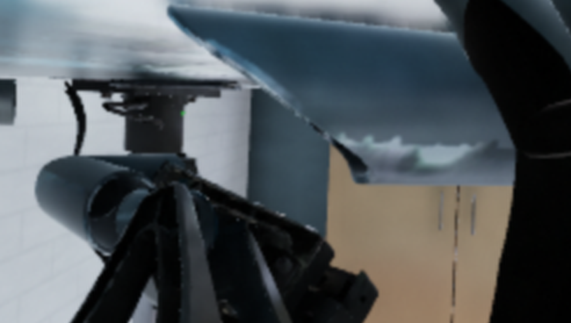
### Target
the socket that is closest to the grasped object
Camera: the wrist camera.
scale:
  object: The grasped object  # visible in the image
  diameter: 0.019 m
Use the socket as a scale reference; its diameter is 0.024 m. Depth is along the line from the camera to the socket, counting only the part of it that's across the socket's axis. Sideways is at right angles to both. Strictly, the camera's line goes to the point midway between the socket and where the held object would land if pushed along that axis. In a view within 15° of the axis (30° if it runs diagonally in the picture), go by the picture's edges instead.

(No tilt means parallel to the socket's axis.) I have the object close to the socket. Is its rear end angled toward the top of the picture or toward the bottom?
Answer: Top
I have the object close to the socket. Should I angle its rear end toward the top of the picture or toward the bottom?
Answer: Bottom
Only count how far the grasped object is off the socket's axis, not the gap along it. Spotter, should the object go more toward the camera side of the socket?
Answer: Yes
